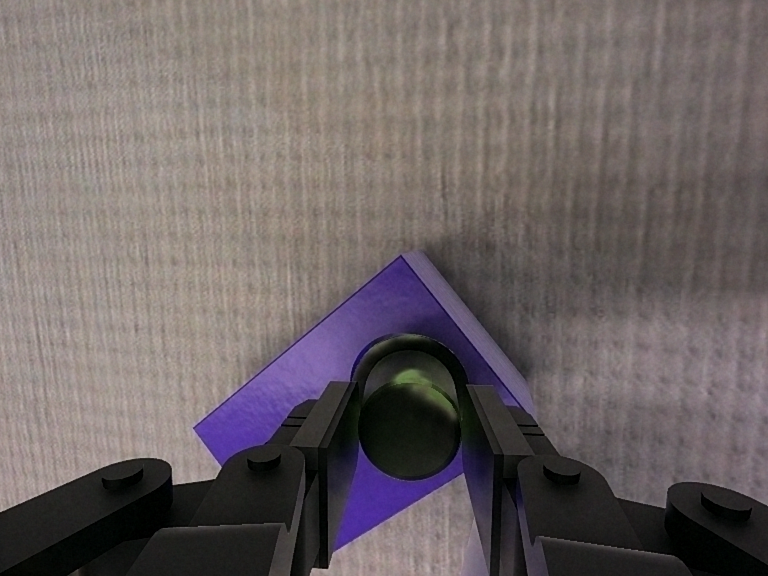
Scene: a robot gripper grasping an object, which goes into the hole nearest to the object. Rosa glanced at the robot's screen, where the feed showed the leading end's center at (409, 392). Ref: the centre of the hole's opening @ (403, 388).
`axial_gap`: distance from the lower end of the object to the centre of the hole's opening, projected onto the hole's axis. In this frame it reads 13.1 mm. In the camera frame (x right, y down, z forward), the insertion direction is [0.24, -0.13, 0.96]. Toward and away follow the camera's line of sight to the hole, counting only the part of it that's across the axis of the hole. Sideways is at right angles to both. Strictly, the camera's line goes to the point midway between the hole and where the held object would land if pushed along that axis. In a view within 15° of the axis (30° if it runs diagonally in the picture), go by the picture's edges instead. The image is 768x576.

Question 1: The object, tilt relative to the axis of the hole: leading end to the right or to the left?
left
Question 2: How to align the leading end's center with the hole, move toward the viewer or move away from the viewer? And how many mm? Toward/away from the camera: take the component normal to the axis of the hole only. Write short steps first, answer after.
Leading end at (409, 392), hole at (403, 388)
Gap along the axis ≈ 13.1 mm
Pushed straight in, it lands at (417, 377)
Its miss has a component of 16.4 px toward the viewer
Scale that way ≈ 2.89 px/mm
Offset = 16.4 / 2.89 = 5.7 mm
Answer: 5.7 mm away
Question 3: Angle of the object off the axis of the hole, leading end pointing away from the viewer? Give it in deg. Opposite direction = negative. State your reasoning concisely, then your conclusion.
Leading end at (409, 392)
20 mm back along its center line: (409, 418)
If it were straight, that would be at (394, 422)
The difference has a component of 10.1 px toward the viewer
At about 3.76 px/mm, that's 10.1 / 3.76 = 2.7 mm
Its tail end leans asin(2.7 / 20) = 8° that way, so its leading end points away from the viewer
Answer: +8
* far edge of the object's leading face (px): (384, 443)
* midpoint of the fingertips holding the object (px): (410, 431)
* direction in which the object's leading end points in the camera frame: [0.06, -0.07, 1.00]
